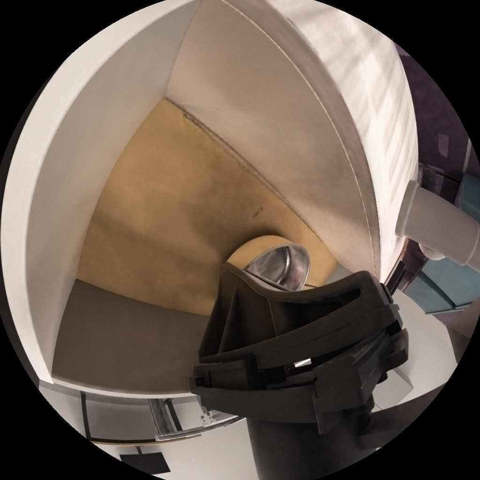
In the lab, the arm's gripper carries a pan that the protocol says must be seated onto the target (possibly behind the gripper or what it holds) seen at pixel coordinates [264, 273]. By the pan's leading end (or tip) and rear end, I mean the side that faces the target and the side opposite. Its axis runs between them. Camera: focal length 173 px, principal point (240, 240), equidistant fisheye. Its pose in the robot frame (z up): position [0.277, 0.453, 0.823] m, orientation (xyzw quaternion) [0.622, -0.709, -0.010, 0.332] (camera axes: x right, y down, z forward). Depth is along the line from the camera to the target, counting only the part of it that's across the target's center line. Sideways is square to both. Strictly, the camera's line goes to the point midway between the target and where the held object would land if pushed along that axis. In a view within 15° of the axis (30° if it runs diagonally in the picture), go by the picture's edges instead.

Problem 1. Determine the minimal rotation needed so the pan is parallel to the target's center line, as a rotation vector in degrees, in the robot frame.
[-1, -1, 0]

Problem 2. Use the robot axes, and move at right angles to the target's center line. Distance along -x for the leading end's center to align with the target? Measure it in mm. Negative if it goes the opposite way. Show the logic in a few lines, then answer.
Move right ≈ 6.8 mm, along [0.58, -0.82, 0.00]
Move farther from the camera ≈ 13.8 mm, along [-0.82, -0.58, 0.00]
x: 6.8 × 0.58 + 13.8 × -0.82 = -7.4 mm
Answer: 7.4

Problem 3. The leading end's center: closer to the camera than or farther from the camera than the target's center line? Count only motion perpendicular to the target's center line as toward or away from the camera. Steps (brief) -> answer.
Leading end at (256, 273), target at (264, 273)
Gap along the axis ≈ 2.4 mm
Pushed straight on, it lands at (255, 272)
Its miss has a component of 7.8 px closer to the camera
Scale that way ≈ 0.56 px/mm
Offset = 7.8 / 0.56 = 13.9 mm
Answer: closer

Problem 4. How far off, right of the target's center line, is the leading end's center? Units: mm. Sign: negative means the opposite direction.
-6.8

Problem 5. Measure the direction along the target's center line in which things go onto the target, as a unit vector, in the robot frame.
[0.00, 0.00, -1.00]
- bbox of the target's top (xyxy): [75, 96, 339, 323]
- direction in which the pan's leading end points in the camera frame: [-0.47, -0.40, 0.79]
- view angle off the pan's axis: 50°
